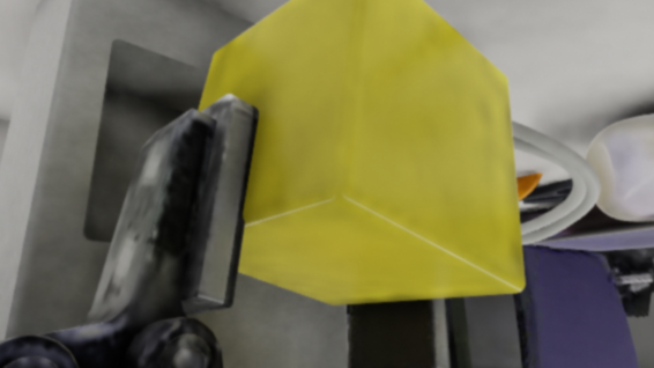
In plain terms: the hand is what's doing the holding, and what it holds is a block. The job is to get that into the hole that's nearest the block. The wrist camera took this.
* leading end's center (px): (272, 179)
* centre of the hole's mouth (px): (193, 153)
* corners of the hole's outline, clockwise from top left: (112, 36), (270, 94), (268, 259), (81, 239)
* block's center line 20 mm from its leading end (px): (330, 159)
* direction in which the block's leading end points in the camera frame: [-0.66, 0.30, 0.69]
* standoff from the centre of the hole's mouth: 18.7 mm
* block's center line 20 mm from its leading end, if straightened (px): (330, 160)
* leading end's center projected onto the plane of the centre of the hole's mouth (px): (228, 193)

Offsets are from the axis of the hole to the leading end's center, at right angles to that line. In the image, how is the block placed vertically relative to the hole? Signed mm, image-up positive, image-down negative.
-13.5 mm

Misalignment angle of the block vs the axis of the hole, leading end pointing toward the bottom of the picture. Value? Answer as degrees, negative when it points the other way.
0

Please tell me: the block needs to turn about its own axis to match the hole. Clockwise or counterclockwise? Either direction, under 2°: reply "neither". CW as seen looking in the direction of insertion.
counterclockwise

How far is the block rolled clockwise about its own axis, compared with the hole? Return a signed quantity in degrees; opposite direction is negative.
12

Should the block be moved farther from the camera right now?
No

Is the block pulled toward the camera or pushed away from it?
pushed

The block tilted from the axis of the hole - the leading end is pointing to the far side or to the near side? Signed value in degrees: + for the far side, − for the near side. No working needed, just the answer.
0
